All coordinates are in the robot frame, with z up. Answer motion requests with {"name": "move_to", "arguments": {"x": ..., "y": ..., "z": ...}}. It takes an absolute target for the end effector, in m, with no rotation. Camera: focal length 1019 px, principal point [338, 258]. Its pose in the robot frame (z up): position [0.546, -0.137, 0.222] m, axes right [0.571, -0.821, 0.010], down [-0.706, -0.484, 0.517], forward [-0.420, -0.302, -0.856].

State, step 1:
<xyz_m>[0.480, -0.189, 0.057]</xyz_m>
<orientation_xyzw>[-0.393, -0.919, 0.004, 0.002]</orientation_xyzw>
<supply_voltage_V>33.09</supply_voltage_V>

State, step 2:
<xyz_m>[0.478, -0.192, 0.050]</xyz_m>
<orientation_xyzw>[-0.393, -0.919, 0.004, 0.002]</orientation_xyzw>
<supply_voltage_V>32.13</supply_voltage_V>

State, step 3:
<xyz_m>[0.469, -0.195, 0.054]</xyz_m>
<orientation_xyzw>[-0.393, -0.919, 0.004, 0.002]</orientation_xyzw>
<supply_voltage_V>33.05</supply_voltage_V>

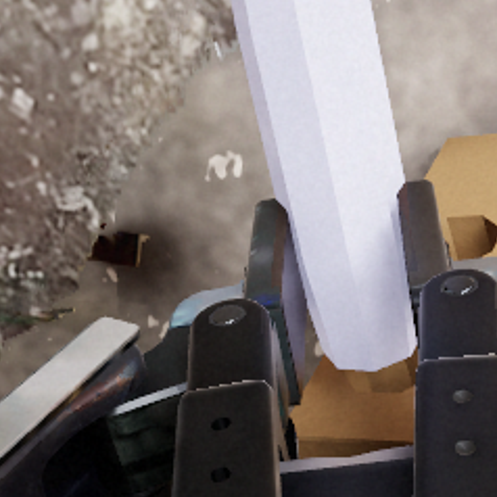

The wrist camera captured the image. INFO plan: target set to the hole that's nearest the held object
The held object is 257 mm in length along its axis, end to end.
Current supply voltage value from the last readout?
33.05 V

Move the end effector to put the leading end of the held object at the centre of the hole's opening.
{"name": "move_to", "arguments": {"x": 0.464, "y": -0.205, "z": 0.045}}
